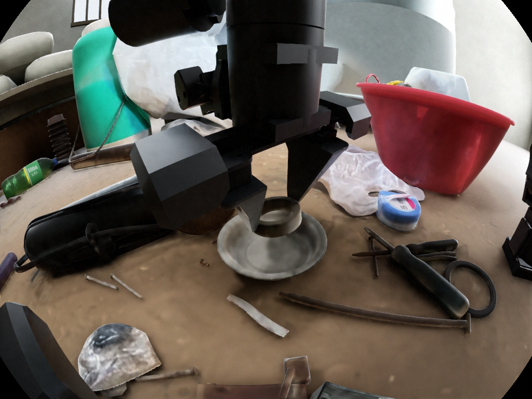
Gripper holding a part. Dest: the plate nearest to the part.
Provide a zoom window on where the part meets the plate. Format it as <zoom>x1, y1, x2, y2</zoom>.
<zoom>200, 120, 420, 340</zoom>
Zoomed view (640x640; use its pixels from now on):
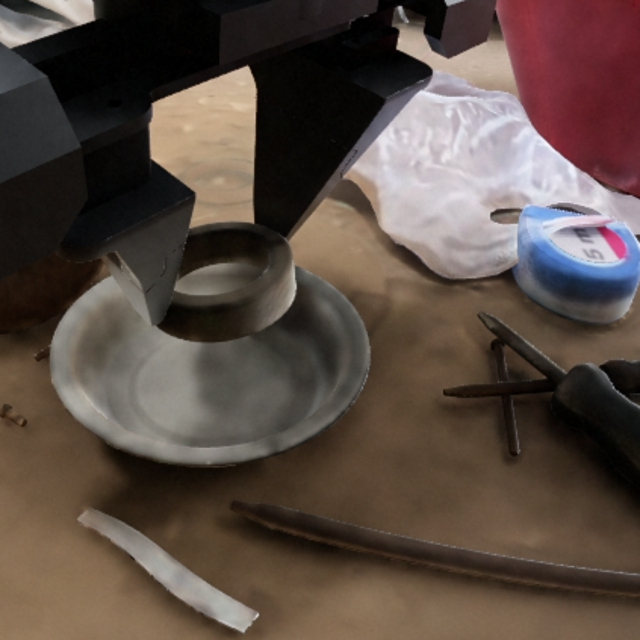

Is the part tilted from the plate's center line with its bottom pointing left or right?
Right

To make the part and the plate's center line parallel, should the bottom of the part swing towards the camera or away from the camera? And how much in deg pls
0°

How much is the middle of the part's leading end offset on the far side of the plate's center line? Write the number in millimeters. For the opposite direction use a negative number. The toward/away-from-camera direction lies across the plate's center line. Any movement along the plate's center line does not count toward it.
8.6

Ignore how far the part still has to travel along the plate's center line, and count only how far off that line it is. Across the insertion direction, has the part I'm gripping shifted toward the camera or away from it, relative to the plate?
It has shifted away from the camera.

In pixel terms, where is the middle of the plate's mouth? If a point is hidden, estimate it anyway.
(208, 336)

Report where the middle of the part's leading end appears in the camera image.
(220, 294)

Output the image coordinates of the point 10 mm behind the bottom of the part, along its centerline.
(216, 269)

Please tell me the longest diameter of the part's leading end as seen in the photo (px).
150 px

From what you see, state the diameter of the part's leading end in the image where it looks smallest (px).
88 px

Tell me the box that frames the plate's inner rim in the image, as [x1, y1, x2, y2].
[60, 255, 358, 452]

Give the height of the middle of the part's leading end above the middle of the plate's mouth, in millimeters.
10.3 mm

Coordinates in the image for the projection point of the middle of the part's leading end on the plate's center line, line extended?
(207, 311)

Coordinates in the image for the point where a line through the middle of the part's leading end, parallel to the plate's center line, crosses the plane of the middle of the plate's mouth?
(221, 319)

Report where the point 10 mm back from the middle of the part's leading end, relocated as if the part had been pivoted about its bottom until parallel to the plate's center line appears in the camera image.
(220, 269)
